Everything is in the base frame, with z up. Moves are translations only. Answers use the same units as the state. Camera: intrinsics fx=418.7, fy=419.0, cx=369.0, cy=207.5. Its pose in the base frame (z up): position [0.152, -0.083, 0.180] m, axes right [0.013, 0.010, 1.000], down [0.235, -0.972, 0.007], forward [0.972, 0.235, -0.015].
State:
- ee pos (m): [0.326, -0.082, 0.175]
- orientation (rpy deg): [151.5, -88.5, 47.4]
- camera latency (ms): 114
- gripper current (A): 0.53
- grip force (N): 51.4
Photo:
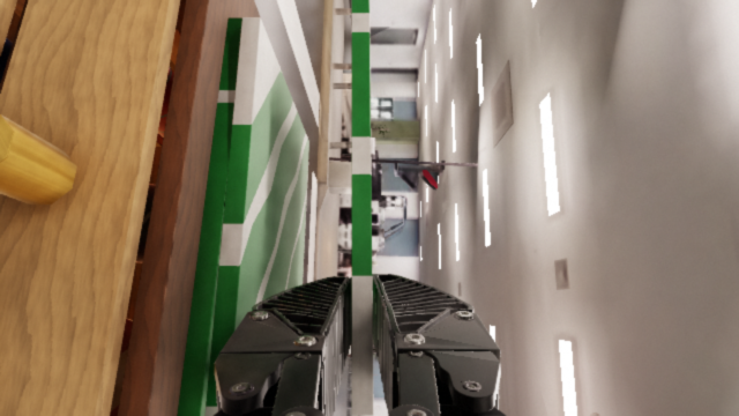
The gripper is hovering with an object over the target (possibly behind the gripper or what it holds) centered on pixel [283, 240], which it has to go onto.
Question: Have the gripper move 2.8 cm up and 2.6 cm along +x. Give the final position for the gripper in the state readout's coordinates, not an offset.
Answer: [0.352, -0.082, 0.203]
